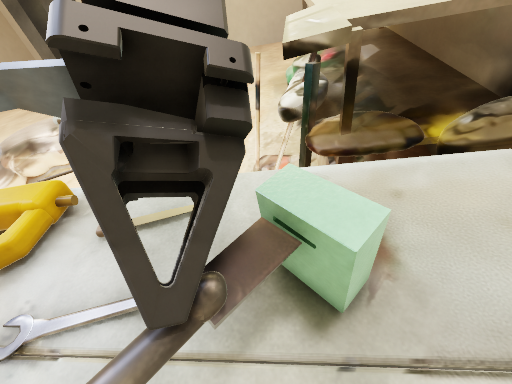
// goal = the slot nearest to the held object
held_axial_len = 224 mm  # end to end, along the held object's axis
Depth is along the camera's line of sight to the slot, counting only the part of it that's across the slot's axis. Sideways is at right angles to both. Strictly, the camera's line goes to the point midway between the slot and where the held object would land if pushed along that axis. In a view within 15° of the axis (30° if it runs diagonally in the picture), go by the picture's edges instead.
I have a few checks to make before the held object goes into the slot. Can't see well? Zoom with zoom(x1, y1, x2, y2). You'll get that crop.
zoom(140, 134, 390, 384)
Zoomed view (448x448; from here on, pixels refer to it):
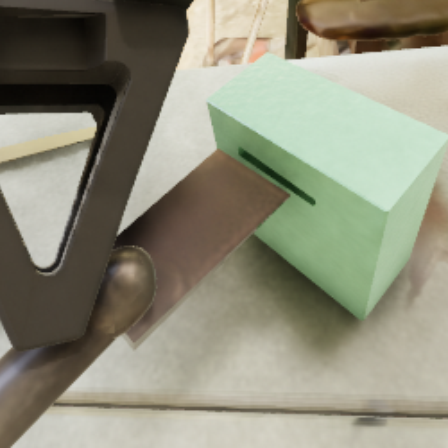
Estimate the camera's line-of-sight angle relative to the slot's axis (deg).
65°
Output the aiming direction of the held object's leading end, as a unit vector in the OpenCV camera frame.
[0.69, -0.55, 0.47]
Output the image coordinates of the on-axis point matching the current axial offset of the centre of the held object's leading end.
(262, 185)
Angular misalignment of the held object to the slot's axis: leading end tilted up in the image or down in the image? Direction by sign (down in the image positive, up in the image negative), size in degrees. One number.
-1
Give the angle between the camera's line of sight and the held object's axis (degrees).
64°
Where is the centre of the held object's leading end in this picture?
(252, 170)
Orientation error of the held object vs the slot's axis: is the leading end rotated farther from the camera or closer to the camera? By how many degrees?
farther, 3°
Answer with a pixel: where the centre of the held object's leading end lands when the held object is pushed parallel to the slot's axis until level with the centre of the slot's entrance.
(263, 160)
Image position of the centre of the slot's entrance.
(274, 174)
